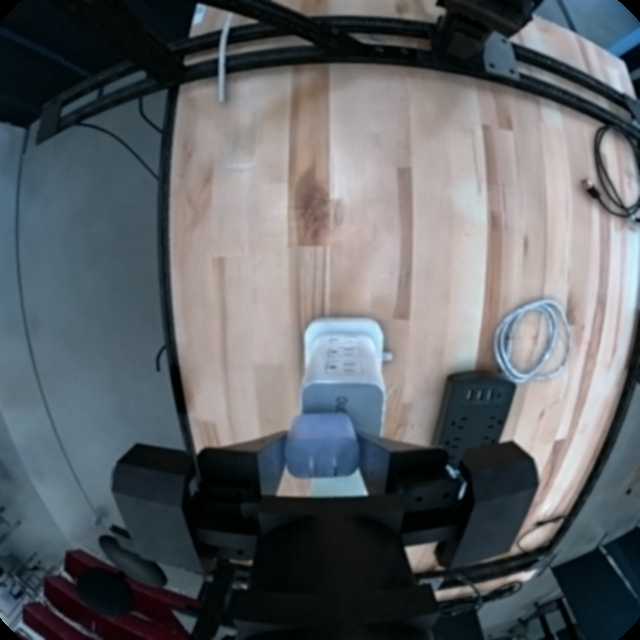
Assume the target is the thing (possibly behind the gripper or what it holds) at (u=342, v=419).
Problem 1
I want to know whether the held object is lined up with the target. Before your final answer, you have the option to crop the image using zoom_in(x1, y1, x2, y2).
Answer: zoom_in(180, 310, 420, 550)
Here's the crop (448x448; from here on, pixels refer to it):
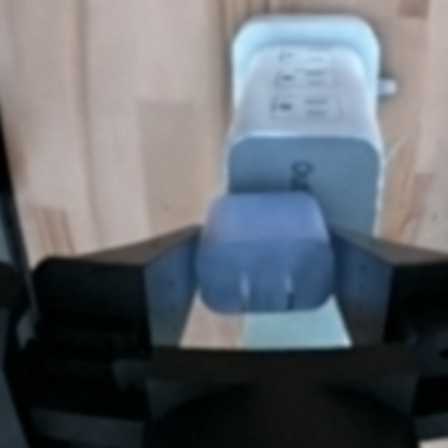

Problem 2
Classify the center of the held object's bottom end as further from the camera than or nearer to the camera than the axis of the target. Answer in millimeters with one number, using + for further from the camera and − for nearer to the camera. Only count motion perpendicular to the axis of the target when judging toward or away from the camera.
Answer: 7.0

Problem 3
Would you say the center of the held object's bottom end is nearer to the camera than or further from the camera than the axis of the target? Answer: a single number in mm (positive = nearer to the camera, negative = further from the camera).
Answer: -7.0

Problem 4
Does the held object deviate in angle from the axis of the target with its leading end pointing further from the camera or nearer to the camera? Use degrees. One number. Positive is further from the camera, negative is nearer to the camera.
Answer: 11

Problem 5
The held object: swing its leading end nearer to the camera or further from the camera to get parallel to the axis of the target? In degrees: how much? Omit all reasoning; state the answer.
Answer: 11 deg nearer

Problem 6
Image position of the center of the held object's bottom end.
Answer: [263, 225]

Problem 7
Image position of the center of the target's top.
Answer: [302, 203]

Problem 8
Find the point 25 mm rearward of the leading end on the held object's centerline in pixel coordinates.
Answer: [264, 253]

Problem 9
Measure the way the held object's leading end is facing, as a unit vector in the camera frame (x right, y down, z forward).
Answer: [-0.02, -0.03, 1.00]

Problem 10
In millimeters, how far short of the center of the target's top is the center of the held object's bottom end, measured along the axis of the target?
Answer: 7.1 mm

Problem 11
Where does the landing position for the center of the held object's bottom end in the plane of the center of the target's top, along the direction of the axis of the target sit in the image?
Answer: [264, 216]
